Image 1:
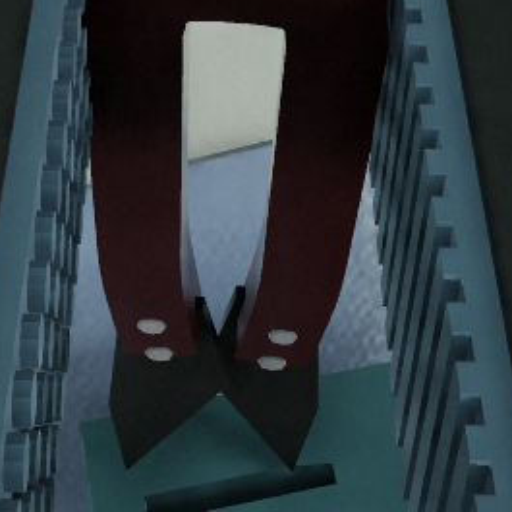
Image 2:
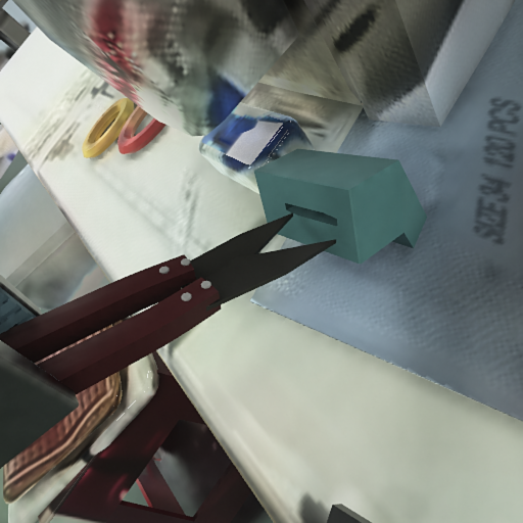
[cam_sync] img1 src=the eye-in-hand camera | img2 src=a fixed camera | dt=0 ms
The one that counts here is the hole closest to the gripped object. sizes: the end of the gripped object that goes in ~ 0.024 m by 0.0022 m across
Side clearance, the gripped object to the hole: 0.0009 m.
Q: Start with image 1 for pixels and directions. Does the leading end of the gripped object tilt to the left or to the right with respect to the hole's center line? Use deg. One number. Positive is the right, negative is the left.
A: -4

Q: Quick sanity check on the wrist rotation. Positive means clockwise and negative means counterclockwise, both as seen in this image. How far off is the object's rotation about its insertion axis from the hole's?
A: 10°

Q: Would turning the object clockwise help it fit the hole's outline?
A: No.

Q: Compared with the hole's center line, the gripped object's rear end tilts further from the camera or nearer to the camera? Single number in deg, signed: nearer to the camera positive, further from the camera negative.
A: 3

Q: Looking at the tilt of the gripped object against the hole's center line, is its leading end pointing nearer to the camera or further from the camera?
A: Further

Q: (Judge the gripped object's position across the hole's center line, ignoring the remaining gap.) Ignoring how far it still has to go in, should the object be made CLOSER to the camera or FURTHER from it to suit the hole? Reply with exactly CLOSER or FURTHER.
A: CLOSER

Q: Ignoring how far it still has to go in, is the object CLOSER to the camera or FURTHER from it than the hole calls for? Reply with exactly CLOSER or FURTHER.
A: FURTHER

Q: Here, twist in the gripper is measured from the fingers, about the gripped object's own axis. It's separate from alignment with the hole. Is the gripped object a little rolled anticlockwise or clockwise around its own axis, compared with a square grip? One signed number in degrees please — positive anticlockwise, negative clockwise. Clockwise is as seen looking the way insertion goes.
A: 1

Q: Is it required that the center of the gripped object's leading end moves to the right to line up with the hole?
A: Yes

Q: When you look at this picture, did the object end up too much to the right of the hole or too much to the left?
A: left

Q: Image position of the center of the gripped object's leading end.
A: (209, 465)

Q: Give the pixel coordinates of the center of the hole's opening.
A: (240, 490)

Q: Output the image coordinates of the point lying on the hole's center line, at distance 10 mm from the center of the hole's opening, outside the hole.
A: (238, 459)

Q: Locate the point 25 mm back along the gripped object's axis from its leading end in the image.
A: (214, 391)

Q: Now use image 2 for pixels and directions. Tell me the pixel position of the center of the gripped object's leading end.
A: (313, 227)

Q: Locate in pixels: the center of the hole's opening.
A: (309, 214)

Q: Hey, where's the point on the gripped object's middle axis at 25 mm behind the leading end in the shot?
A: (253, 257)

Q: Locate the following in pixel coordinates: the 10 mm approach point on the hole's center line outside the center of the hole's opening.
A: (288, 226)

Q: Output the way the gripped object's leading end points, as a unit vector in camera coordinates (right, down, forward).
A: [0.81, -0.41, 0.42]

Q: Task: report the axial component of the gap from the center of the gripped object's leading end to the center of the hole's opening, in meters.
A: 0.0023

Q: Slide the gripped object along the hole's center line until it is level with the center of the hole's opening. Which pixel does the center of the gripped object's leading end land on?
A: (318, 224)

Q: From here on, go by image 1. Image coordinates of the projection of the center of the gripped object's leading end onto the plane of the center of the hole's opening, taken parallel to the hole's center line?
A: (210, 472)

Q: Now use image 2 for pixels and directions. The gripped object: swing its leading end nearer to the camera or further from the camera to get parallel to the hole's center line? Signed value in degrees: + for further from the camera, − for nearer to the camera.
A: 1

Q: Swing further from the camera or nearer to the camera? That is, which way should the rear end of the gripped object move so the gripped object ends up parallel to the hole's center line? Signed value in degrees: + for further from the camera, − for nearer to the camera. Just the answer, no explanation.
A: -1
